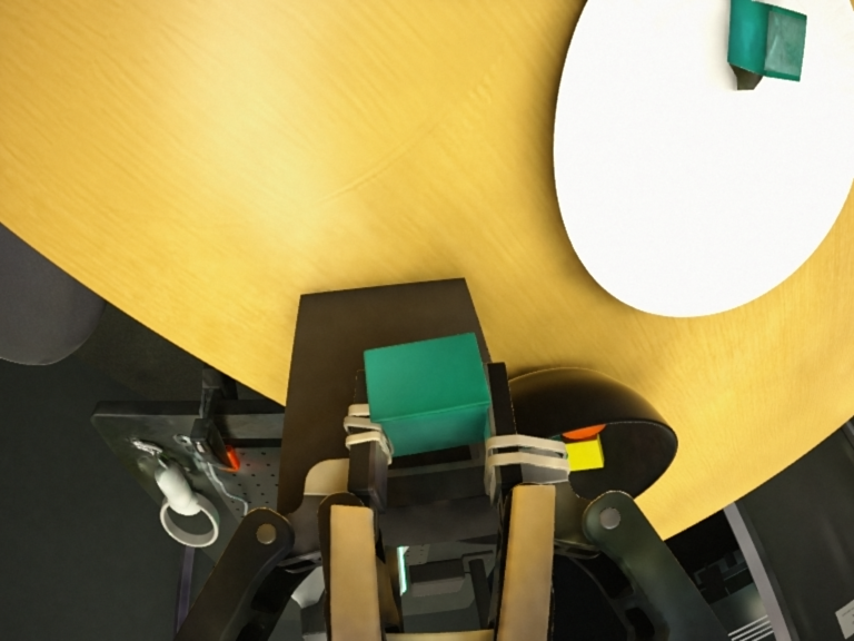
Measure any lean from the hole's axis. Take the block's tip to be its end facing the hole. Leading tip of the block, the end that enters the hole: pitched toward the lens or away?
Away
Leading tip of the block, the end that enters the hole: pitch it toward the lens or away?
Toward the lens
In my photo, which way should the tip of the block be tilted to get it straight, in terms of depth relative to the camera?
Toward the camera
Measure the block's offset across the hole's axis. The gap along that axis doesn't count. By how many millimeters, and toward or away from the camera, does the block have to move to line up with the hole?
2.3 mm toward the camera.
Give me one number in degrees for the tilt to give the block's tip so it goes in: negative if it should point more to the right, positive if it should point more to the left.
+3°
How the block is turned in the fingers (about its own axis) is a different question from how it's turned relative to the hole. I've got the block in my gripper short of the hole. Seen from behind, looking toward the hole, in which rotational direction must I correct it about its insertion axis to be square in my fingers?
Clockwise
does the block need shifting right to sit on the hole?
no
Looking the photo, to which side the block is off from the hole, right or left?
Right
